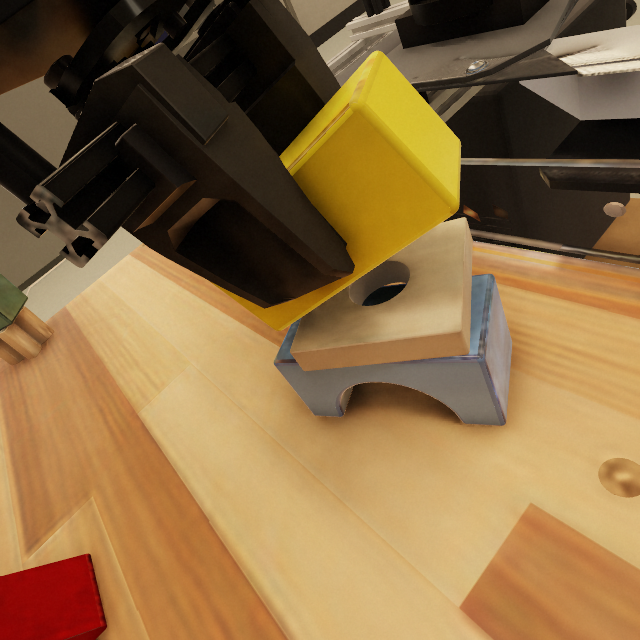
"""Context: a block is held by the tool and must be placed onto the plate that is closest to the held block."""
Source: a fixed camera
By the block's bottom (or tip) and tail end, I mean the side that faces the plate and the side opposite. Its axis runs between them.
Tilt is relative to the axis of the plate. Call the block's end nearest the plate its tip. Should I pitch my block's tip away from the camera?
Yes.

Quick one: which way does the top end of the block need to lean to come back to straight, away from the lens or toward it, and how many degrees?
Toward the lens, 10°

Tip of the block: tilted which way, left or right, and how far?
21° to the right

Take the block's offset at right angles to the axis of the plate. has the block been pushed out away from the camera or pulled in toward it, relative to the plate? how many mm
pulled in toward the camera, 1 mm

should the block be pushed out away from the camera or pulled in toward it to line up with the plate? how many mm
pushed out away from the camera, 1 mm

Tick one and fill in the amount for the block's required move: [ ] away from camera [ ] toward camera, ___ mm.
Away from camera, 1 mm
